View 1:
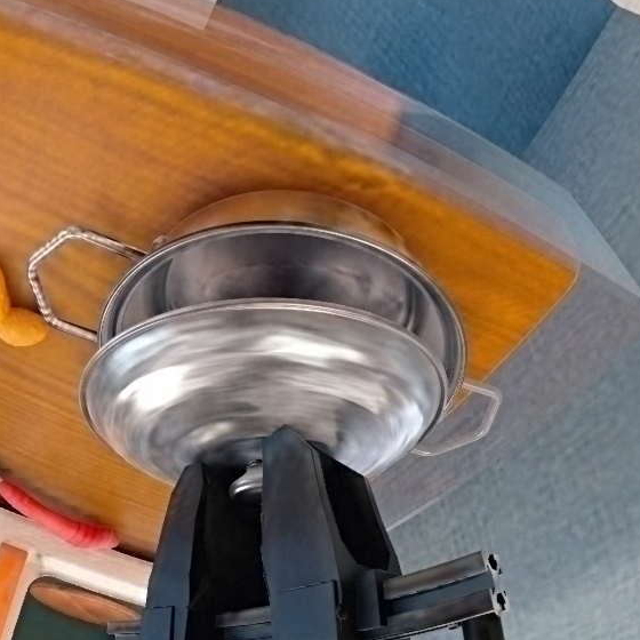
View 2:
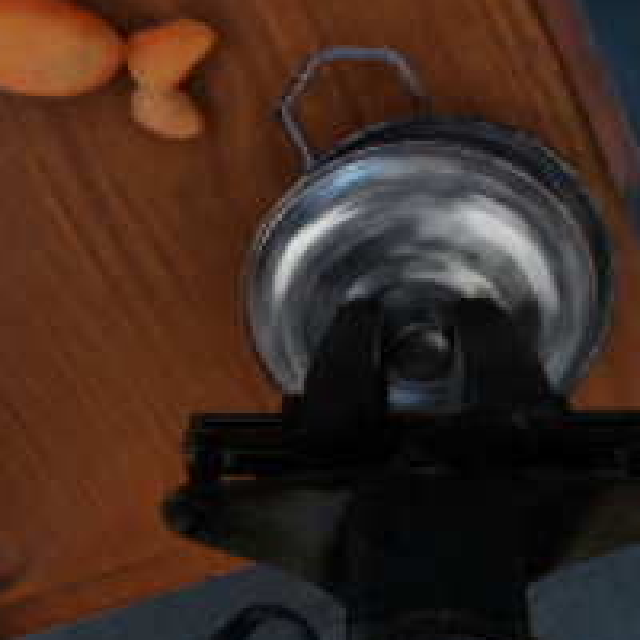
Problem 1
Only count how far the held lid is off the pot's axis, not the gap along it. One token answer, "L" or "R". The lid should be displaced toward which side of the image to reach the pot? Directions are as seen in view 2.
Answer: R
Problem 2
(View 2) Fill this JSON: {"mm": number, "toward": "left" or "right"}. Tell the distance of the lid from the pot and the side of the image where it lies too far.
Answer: {"mm": 5, "toward": "left"}
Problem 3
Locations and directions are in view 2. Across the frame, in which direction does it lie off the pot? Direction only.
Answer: left
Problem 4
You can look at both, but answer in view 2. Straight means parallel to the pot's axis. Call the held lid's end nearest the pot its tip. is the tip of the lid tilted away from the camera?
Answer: no
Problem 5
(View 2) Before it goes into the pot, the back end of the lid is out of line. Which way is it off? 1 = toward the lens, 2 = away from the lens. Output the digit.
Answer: 2
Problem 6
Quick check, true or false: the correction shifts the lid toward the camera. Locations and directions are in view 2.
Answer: True
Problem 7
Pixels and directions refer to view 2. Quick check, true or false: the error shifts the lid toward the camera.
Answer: False
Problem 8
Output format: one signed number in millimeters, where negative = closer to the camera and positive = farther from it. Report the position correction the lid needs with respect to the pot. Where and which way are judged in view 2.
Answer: -1
